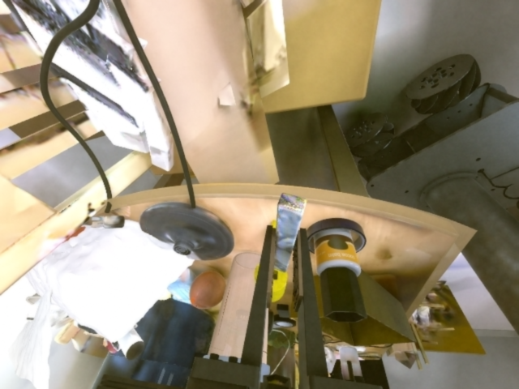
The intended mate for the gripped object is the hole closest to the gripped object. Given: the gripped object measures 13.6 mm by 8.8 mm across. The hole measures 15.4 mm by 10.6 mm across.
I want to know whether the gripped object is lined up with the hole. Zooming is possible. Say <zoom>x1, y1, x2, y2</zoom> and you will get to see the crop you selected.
<zoom>210, 210, 310, 310</zoom>
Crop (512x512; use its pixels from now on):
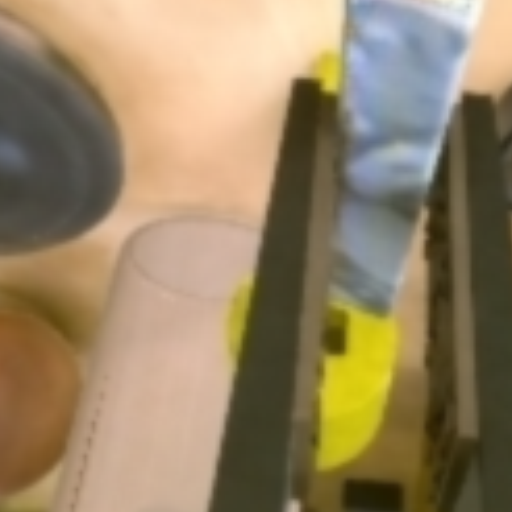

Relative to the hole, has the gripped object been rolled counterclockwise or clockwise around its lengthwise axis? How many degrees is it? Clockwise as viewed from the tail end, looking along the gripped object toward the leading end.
clockwise, 14.5°

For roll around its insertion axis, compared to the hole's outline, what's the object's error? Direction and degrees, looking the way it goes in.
Clockwise 14.5°

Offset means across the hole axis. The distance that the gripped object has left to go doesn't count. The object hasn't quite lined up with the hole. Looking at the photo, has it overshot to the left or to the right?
It has overshot to the right.

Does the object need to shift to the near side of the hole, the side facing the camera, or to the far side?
far

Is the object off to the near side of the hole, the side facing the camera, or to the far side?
near

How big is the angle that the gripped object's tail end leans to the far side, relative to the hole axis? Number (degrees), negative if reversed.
-10.2

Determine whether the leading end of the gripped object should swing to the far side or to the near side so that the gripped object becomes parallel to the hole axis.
near side

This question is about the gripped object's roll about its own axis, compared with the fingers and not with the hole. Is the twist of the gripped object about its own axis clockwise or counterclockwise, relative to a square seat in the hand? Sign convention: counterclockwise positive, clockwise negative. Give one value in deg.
-14.6
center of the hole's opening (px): (312, 328)
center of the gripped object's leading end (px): (361, 288)
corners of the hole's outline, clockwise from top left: (280, 301), (348, 309), (346, 356), (275, 348)
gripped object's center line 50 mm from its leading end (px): (378, 198)
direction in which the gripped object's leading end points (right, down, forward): [0.04, 0.58, 0.81]
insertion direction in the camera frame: [0.01, 0.72, 0.70]
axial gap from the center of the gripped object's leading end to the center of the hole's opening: 29.3 mm
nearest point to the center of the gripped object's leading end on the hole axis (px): (317, 265)
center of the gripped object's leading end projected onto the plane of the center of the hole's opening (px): (352, 349)
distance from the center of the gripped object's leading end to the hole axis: 9.6 mm
